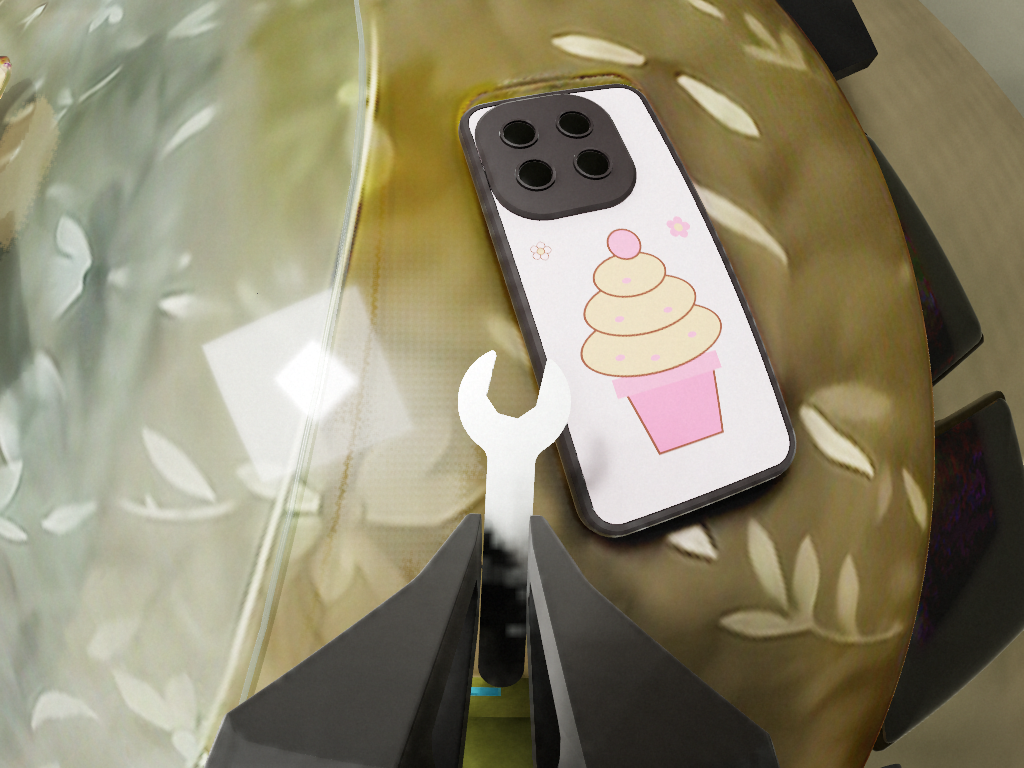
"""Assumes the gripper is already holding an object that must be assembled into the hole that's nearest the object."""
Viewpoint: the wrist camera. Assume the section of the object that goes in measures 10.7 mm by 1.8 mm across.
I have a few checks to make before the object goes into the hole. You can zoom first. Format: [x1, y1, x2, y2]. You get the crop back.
[390, 528, 630, 768]
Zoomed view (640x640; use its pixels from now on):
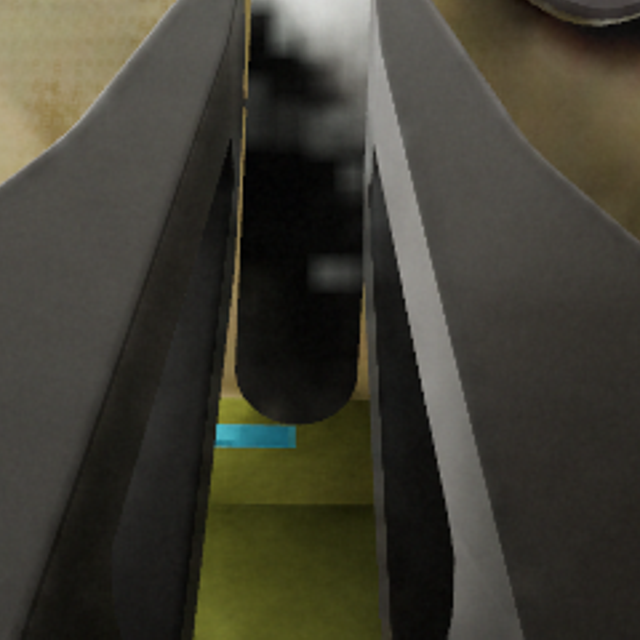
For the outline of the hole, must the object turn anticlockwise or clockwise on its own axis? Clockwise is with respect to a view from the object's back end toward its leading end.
anticlockwise
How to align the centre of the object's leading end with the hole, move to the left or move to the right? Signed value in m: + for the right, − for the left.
-0.006
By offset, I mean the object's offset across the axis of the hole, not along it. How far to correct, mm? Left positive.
6 mm
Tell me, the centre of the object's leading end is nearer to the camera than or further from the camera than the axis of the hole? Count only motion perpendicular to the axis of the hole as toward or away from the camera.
nearer
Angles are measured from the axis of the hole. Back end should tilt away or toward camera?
toward
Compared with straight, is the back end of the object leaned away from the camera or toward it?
Away from the camera
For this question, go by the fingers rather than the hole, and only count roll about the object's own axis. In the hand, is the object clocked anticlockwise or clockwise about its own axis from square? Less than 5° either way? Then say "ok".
ok
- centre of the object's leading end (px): [294, 420]
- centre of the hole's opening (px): [225, 435]
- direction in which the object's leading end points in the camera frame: [-0.04, 0.99, -0.16]
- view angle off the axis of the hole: 43°
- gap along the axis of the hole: 0.006 m
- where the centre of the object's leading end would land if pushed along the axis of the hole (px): [293, 460]
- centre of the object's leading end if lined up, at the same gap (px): [224, 395]
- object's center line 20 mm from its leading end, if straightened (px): [298, 254]
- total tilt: 23°
